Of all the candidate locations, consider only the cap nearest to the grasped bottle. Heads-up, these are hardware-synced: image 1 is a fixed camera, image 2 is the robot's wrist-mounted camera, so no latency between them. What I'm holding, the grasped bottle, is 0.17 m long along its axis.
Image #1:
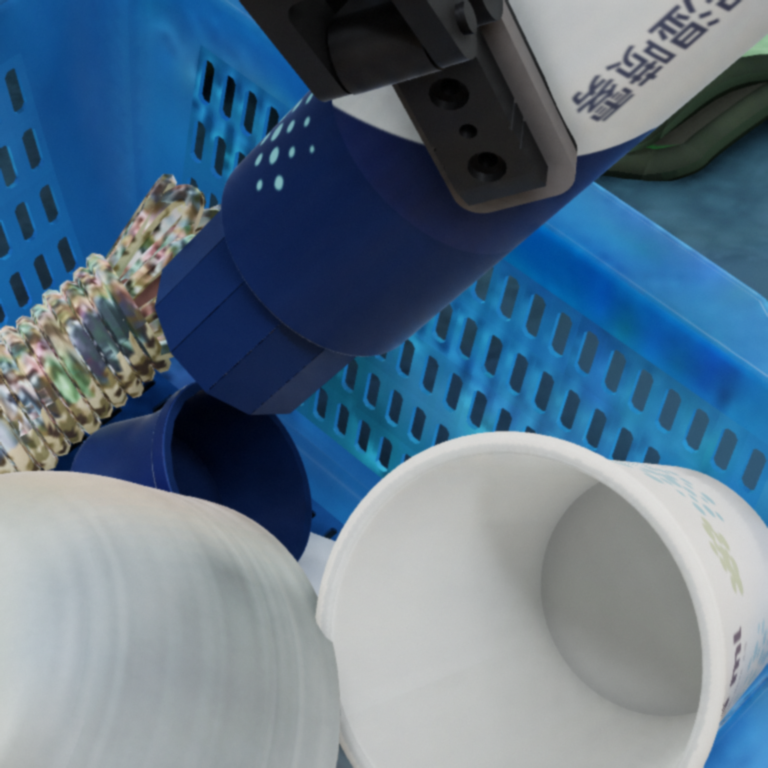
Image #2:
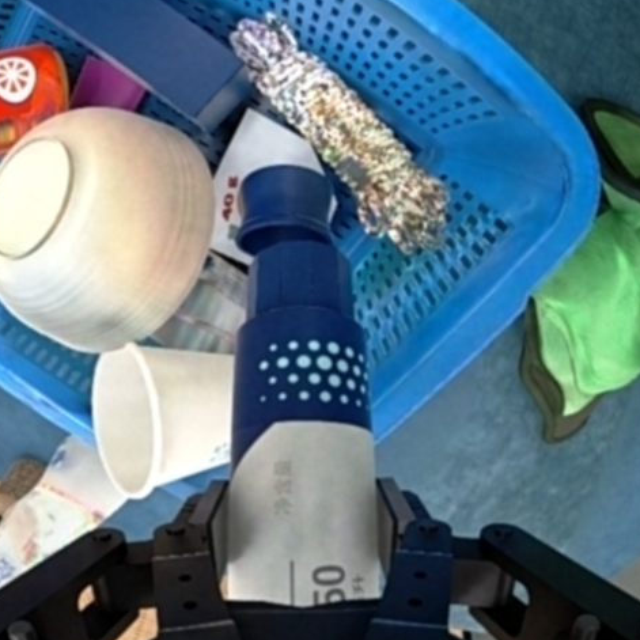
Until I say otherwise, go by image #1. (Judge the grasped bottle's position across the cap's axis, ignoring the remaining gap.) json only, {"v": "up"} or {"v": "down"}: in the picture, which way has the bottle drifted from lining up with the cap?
{"v": "up"}

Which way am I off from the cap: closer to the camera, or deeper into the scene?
Closer to the camera.

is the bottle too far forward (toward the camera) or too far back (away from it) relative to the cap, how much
too far forward, 10.4 mm

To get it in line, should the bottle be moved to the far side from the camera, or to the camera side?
To the far side from the camera, 10.4 mm.

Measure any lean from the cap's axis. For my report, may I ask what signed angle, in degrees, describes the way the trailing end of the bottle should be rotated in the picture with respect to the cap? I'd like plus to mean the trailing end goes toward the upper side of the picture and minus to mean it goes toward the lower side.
-12.0°

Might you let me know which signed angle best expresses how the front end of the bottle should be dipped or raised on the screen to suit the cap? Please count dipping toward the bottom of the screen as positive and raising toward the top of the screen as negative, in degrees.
-12.0°

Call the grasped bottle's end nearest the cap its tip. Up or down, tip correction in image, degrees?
Up 12.0°

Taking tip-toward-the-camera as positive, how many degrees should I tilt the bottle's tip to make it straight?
6.8 degrees
